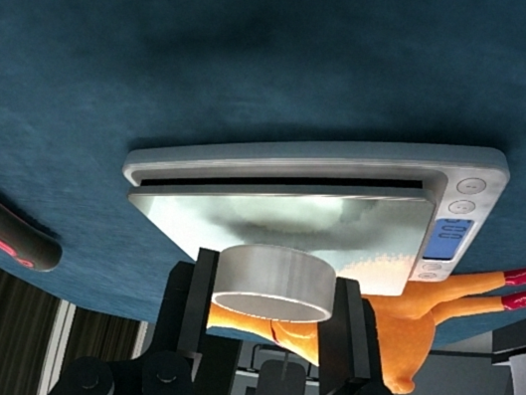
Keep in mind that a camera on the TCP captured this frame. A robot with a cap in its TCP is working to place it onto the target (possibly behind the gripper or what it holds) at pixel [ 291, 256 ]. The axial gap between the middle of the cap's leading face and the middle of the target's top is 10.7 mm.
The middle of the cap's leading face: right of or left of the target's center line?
left

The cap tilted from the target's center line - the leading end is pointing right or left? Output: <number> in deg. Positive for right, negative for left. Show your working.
Leading end at (276, 264)
10 mm back along its center line: (272, 293)
If it were straight, that would be at (272, 293)
The difference has a component of 0.2 px left
At about 3.02 px/mm, that's 0.2 / 3.02 = 0.1 mm
Its tail end leans asin(0.1 / 10) = 1° that way, so its leading end points right
Final answer: 1

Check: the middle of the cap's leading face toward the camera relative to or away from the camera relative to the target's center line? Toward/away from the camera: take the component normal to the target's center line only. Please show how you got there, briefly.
Leading end at (276, 264), target at (291, 256)
Gap along the axis ≈ 10.7 mm
Pushed straight on, it lands at (281, 235)
Its miss has a component of 19.1 px toward the camera
Scale that way ≈ 0.96 px/mm
Offset = 19.1 / 0.96 = 19.9 mm
Final answer: toward
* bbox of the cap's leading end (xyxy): [217, 241, 336, 282]
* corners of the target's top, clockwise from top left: (120, 194), (440, 199), (402, 296), (219, 282)
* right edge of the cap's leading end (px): (335, 273)
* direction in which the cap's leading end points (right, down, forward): [0.18, -0.92, 0.35]
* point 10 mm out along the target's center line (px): (288, 280)
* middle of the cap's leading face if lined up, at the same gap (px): (288, 282)
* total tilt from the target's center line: 1°
